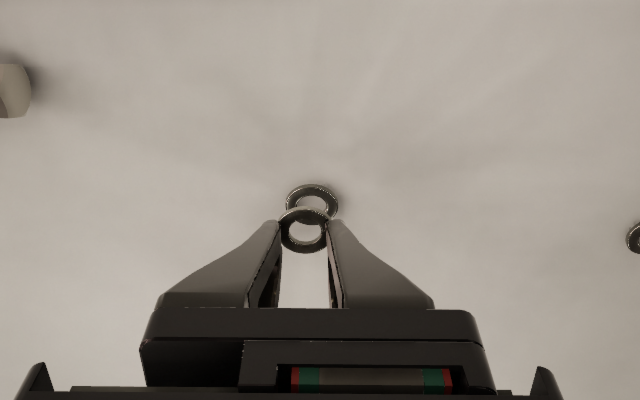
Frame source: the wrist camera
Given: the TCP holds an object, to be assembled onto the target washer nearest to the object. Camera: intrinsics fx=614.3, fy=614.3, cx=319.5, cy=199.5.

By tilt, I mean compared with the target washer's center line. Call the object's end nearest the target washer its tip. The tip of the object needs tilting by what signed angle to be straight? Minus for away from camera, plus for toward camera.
+6°
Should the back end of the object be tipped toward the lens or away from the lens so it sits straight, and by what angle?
Away from the lens, 6°
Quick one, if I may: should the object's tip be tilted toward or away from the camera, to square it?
Toward
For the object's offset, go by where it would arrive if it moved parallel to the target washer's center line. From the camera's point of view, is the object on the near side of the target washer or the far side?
The near side.
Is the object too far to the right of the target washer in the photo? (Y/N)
N
